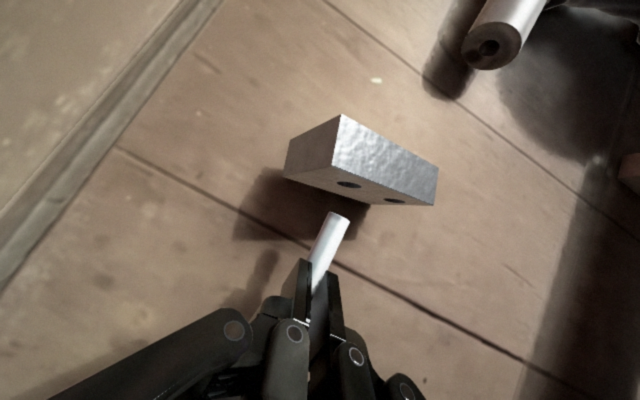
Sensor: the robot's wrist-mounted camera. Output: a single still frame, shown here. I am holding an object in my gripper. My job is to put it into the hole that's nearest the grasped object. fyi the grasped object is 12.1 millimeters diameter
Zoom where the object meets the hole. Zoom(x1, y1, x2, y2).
zoom(290, 160, 460, 330)
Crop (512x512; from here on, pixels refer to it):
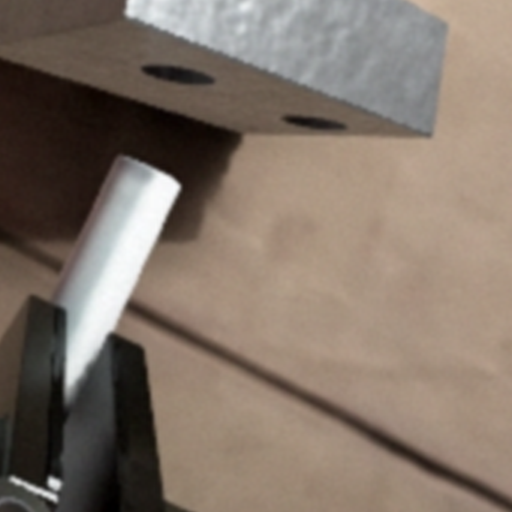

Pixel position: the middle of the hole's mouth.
(177, 75)

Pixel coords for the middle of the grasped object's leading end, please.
(149, 169)

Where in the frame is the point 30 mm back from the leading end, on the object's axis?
(74, 327)

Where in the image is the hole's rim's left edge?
(140, 68)

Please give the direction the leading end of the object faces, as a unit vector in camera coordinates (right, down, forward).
[0.44, -0.89, 0.11]

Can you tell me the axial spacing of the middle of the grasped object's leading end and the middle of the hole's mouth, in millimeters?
18.5 mm

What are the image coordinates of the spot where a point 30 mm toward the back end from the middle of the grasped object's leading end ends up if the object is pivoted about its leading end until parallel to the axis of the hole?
(117, 342)

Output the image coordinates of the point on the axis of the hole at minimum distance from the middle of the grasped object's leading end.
(159, 173)

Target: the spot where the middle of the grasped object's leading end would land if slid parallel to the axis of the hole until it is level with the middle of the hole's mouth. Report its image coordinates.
(168, 68)

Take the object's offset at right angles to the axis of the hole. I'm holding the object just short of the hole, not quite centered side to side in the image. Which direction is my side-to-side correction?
Rightward.

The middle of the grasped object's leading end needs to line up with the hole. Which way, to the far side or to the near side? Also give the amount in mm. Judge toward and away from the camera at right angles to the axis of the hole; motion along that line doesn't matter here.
Unclear from this view: probably between 0.0 mm and 11.0 mm to the far side. I'd look again from closer, or from another side.

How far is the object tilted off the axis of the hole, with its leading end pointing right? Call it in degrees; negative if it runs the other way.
+15

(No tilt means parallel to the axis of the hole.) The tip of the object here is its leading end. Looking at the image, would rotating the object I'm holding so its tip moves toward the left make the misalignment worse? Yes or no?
No
